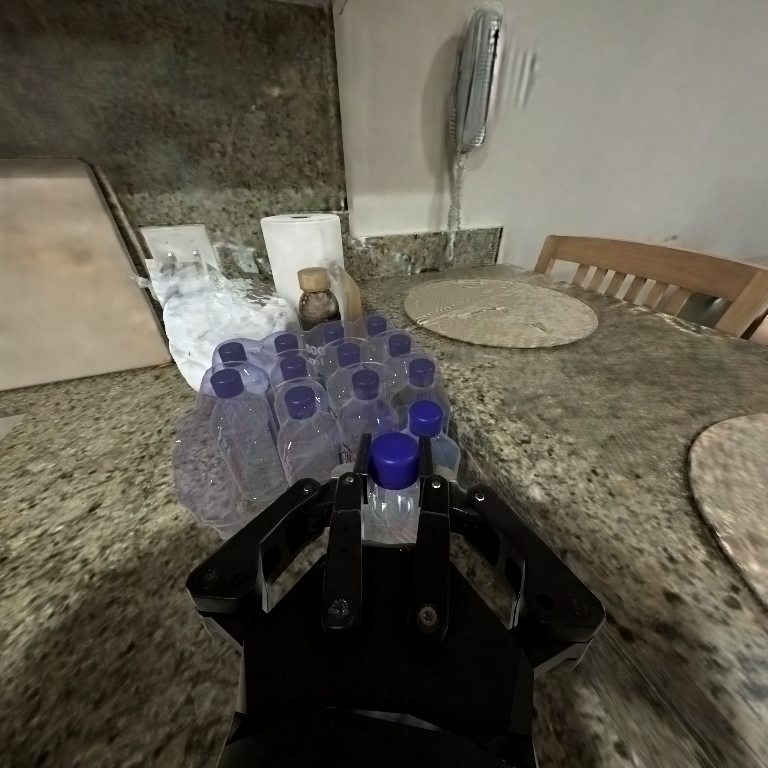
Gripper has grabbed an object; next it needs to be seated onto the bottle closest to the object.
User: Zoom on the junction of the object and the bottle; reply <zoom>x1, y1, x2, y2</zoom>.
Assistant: <zoom>360, 430, 460, 530</zoom>
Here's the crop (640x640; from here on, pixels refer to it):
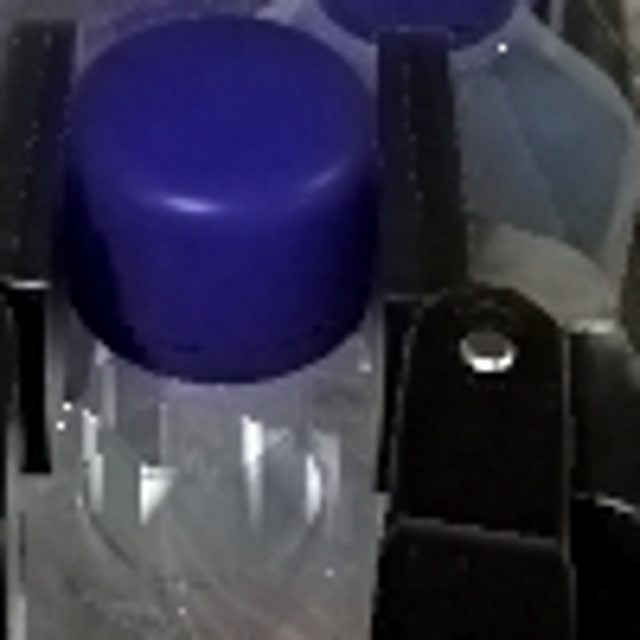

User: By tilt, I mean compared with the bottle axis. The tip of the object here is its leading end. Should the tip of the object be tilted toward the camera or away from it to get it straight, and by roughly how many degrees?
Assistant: Away from the camera, 9°

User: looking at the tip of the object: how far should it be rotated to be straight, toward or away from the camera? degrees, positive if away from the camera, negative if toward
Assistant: +9°

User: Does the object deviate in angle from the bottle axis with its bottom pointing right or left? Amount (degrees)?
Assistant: 1° left

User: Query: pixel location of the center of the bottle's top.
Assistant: (200, 382)

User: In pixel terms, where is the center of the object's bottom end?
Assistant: (219, 267)

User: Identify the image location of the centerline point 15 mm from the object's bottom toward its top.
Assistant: (221, 141)

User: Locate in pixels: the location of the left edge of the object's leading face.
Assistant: (63, 264)

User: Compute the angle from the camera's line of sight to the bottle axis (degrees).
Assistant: 35

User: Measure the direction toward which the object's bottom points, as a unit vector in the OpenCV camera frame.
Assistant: [0.00, 0.89, 0.45]

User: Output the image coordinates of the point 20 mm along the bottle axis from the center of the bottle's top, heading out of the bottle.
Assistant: (200, 252)

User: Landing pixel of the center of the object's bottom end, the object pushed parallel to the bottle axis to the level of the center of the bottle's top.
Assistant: (218, 382)

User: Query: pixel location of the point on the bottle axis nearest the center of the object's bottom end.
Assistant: (200, 267)
